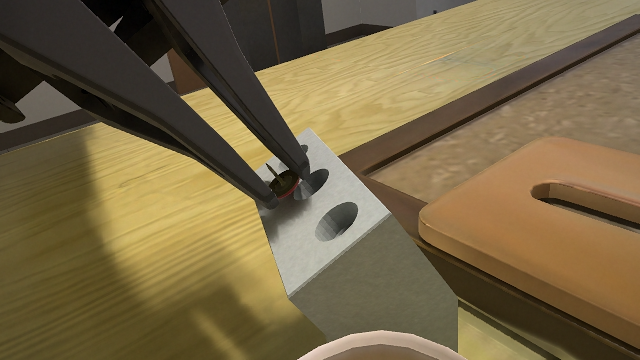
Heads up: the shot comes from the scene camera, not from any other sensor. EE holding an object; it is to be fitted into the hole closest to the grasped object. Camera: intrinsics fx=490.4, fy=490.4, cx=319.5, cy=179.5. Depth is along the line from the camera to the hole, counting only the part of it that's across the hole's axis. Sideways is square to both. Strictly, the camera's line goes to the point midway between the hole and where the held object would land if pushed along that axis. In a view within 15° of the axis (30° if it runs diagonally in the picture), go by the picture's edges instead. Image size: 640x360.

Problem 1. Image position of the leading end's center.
[287, 188]

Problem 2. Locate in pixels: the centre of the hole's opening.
[311, 184]

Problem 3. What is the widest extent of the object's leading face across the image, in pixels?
36 px

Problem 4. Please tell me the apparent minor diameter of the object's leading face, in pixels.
19 px

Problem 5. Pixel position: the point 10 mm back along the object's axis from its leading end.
[267, 165]

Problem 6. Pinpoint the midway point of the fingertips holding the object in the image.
[290, 187]

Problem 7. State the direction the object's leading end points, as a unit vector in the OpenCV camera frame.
[0.52, 0.66, 0.55]

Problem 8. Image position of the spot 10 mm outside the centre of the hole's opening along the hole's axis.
[289, 159]

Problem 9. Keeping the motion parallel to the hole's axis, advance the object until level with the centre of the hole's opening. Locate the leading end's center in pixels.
[294, 196]

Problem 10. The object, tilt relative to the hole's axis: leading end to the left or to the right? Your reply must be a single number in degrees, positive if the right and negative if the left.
-1

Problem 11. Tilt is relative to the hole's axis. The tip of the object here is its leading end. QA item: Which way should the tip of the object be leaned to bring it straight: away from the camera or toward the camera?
The tip should be leaned 8° toward the camera.

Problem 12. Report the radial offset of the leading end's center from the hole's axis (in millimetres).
6 mm
